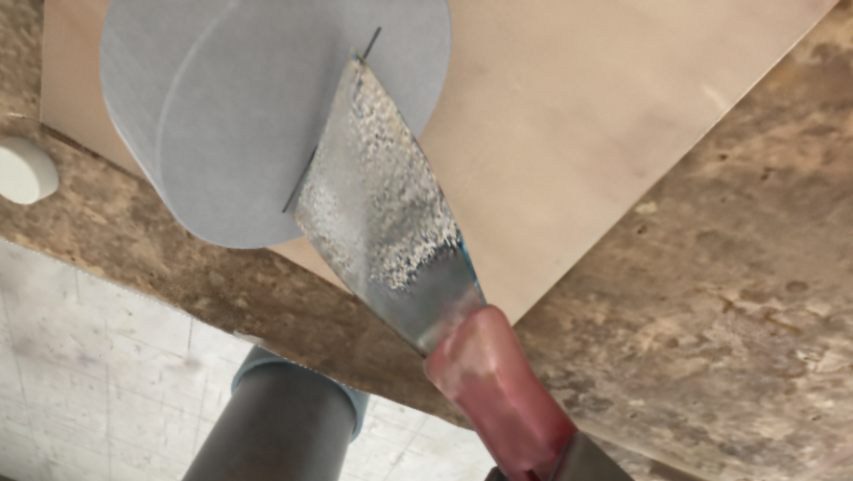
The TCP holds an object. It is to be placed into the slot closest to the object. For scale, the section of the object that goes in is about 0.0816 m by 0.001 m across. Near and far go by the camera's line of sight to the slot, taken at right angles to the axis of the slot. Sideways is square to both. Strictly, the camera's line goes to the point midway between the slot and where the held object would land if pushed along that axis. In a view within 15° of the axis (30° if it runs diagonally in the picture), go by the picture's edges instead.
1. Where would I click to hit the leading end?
[317, 146]
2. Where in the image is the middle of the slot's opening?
[325, 132]
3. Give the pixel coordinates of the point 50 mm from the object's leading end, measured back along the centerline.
[390, 247]
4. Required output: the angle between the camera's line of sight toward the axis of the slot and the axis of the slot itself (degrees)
53°
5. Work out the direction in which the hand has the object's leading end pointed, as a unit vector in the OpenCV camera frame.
[-0.54, -0.78, 0.32]
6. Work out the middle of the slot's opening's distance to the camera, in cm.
18.1 cm
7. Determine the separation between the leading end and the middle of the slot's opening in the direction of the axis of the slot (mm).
3 mm
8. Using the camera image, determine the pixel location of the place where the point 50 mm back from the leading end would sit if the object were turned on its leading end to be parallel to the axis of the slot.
[399, 239]
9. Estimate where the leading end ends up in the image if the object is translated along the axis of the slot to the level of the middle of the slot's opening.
[313, 141]
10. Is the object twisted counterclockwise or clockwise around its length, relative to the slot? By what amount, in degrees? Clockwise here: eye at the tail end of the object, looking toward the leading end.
counterclockwise, 14°
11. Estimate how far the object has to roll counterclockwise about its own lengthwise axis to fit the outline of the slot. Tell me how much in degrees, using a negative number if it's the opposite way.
-14
